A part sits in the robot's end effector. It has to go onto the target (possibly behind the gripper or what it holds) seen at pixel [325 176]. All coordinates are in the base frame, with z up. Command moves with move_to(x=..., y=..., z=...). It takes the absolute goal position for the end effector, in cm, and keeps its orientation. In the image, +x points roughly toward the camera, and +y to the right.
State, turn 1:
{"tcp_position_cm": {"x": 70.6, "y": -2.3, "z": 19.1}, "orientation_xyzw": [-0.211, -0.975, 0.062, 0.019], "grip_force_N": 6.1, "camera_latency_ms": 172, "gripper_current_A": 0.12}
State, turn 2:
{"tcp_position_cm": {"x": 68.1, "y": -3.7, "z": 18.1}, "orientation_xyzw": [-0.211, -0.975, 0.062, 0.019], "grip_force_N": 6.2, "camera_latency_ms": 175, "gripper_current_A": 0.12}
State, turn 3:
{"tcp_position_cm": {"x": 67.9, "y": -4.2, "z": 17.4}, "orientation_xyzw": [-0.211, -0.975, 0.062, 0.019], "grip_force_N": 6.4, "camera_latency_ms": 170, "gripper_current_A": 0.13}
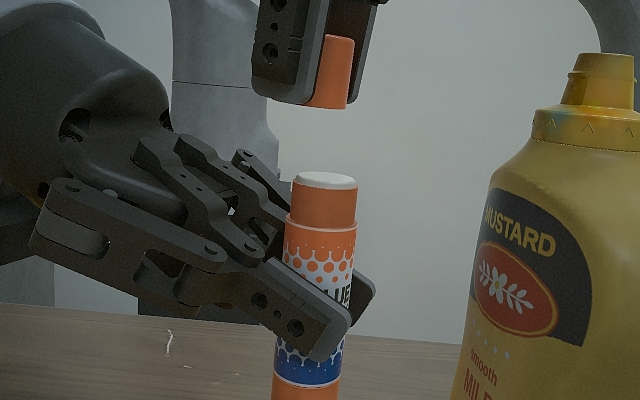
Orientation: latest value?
[-0.211, -0.975, 0.062, 0.019]
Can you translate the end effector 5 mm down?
move_to(x=67.9, y=-4.2, z=16.9)
